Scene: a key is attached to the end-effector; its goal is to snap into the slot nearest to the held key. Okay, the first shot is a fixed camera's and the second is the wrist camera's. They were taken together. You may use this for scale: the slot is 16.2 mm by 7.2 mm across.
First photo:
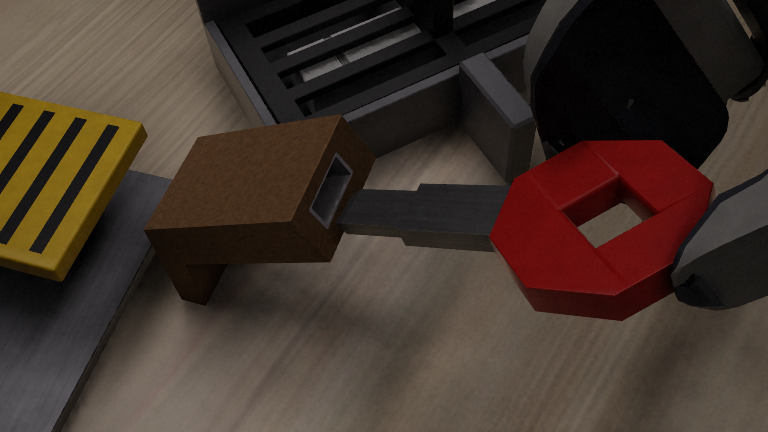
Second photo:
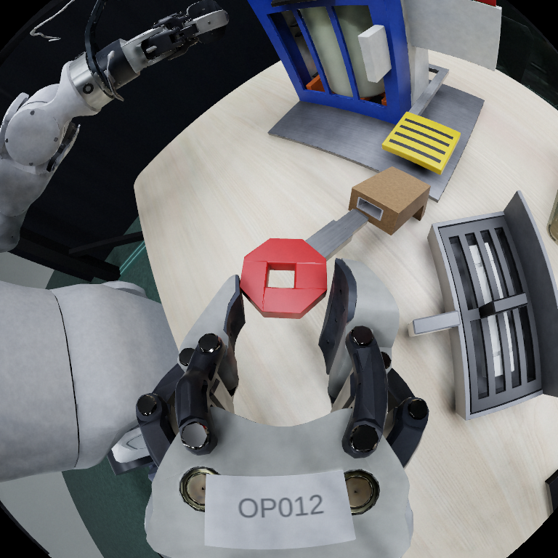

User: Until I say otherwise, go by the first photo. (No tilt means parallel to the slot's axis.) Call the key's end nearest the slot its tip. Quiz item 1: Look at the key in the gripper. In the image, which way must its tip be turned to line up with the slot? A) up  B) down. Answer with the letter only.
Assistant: B

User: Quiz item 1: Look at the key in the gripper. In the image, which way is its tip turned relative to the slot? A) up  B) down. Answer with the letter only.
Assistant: A

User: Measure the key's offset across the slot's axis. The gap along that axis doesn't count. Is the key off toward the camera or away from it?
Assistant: away

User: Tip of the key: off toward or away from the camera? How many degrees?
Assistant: Toward, 5°

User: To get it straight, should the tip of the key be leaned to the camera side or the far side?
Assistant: Lean it 5° to the far side.

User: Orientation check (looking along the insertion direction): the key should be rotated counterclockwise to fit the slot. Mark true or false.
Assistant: True

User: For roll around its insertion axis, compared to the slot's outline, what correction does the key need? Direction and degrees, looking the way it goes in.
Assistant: Counterclockwise 7°

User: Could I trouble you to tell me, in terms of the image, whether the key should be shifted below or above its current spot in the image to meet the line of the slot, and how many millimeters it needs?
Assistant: Above, 5.3 mm

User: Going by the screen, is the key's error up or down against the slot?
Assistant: The error is down on the screen.

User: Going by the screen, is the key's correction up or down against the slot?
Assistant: The correction is up on the screen.
